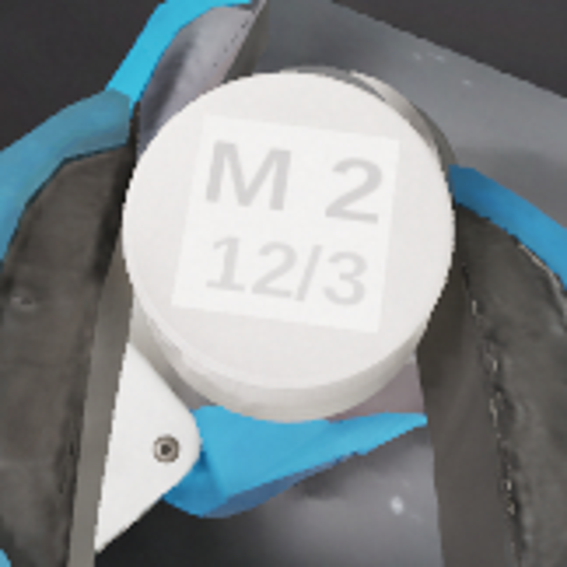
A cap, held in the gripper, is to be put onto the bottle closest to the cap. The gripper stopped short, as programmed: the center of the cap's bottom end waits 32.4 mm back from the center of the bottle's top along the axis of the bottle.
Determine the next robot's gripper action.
Swing the cap's back end 10 degrees left and 13 degrees down in the image, pivoting on its leading end. Move the cap 0.26 cm left and 2.07 cm up in the image. Then slide it straight on.
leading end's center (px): (288, 275)
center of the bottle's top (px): (307, 162)
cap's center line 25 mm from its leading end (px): (288, 225)
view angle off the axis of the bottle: 12 degrees
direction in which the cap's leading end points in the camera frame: [-0.02, 0.31, 0.95]
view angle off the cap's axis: 14 degrees
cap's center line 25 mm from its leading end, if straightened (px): (249, 271)
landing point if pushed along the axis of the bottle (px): (322, 279)
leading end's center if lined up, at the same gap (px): (270, 133)
